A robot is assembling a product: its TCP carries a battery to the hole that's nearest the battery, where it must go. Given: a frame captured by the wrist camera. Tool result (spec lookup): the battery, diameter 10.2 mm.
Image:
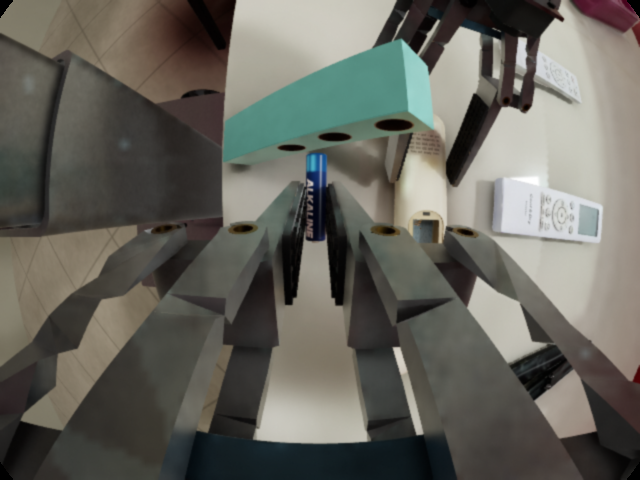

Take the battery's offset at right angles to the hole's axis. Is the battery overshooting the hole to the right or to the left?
left
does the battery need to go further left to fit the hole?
no
